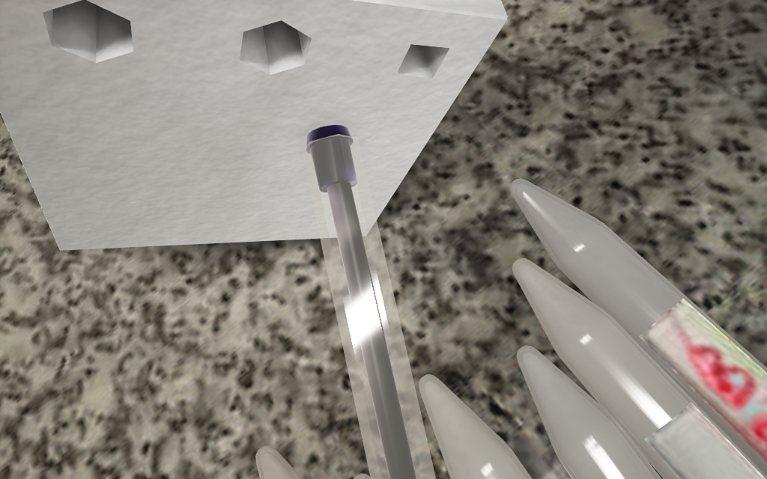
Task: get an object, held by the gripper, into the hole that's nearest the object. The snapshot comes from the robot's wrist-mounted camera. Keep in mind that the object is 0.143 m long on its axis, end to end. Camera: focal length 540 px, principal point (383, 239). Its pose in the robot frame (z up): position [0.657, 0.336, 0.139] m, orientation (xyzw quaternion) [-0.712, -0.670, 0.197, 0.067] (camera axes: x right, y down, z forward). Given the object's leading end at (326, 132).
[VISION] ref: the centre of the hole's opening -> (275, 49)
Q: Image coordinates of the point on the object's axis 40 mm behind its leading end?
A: (390, 420)
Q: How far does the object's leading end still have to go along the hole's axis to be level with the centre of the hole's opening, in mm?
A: 17.2 mm
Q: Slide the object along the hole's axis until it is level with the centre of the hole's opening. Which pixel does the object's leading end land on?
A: (308, 41)
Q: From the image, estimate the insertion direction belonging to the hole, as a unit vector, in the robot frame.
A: [-0.98, -0.18, 0.00]
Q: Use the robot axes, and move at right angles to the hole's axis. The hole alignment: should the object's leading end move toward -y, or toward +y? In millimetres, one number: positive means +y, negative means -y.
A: -5.1
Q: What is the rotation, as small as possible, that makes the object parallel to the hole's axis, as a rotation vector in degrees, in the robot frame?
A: [3, -14, 1]
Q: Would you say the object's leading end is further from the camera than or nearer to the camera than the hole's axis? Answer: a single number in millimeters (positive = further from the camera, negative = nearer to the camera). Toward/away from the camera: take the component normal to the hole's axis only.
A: -0.7
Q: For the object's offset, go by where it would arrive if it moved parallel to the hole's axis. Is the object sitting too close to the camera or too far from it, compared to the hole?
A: Too close
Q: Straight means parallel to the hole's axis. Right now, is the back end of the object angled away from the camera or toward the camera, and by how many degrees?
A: Away from the camera, 14 degrees
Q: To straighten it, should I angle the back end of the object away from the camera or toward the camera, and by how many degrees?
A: Toward the camera, 14 degrees
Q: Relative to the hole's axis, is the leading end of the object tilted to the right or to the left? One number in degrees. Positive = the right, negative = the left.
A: -2
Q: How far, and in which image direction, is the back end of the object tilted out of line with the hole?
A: 2° to the right
